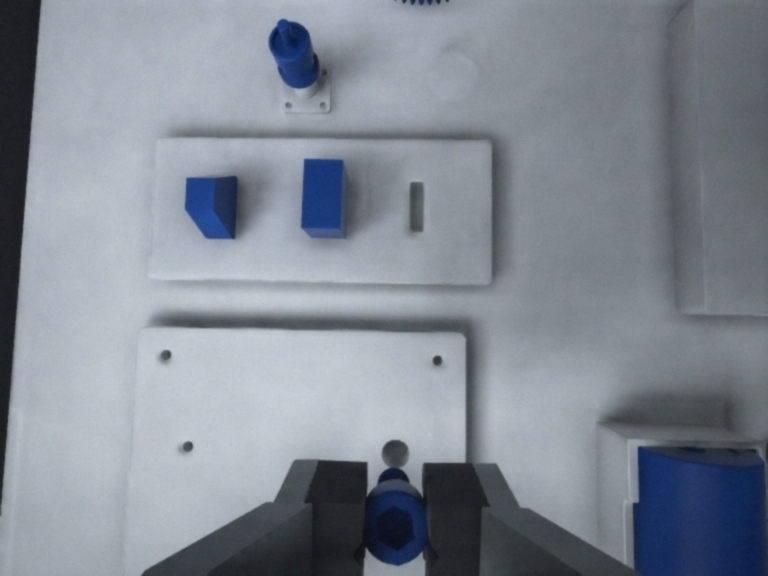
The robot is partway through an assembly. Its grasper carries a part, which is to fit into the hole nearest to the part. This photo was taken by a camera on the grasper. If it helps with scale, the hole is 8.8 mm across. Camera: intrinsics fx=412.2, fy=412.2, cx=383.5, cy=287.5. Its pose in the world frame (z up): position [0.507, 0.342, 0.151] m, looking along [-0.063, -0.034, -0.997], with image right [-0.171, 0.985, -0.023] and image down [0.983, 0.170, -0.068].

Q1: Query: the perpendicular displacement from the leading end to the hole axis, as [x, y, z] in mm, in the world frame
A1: [3.3, 1.3, 0.0]
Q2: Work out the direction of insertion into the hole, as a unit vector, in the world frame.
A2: [0.00, 0.00, -1.00]
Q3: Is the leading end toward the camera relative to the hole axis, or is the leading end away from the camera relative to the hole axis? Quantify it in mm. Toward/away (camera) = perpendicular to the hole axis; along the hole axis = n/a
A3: toward, 3 mm
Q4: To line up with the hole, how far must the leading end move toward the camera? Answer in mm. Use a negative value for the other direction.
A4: -3
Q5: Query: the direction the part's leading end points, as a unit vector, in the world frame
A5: [0.12, 0.01, -0.99]
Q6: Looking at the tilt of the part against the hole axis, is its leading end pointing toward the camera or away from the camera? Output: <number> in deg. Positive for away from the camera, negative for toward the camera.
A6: +7
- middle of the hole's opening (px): (395, 454)
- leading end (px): (393, 484)
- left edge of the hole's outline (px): (381, 454)
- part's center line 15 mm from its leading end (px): (394, 504)
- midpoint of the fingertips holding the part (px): (394, 491)
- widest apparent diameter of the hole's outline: 28 px
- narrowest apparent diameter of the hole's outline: 27 px
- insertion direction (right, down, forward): [0.02, 0.07, 1.00]
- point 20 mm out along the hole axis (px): (396, 478)
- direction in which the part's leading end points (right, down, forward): [0.01, 0.19, 0.98]
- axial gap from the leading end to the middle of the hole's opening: 33 mm
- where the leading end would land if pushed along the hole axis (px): (393, 443)
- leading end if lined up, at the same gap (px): (396, 498)
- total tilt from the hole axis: 7°
